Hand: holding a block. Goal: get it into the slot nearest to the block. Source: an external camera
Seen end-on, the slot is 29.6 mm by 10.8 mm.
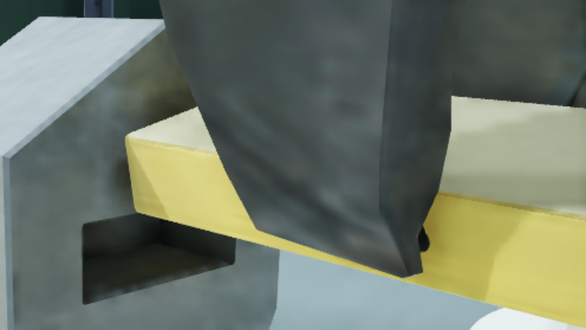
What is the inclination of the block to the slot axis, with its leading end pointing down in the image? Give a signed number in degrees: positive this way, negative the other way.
-1
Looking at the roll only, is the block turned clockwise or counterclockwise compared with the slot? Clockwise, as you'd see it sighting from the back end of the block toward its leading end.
Counterclockwise
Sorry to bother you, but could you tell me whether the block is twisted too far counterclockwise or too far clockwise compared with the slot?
Counterclockwise
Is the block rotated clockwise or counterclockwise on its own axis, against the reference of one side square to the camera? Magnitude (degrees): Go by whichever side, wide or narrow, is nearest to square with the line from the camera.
Counterclockwise, 23°
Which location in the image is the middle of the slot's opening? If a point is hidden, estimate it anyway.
(165, 245)
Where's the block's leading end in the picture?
(202, 141)
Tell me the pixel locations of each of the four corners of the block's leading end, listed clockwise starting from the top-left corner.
(119, 136), (267, 78), (272, 145), (129, 211)
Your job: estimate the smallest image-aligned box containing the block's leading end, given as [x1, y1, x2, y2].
[119, 78, 272, 211]
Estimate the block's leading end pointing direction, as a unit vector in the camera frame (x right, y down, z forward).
[-0.68, -0.21, 0.71]
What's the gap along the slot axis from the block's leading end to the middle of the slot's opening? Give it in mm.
2.5 mm
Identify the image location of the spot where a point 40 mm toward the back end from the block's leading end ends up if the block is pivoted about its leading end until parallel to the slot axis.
(487, 184)
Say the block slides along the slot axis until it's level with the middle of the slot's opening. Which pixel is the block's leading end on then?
(189, 139)
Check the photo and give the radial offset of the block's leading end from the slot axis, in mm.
14.9 mm
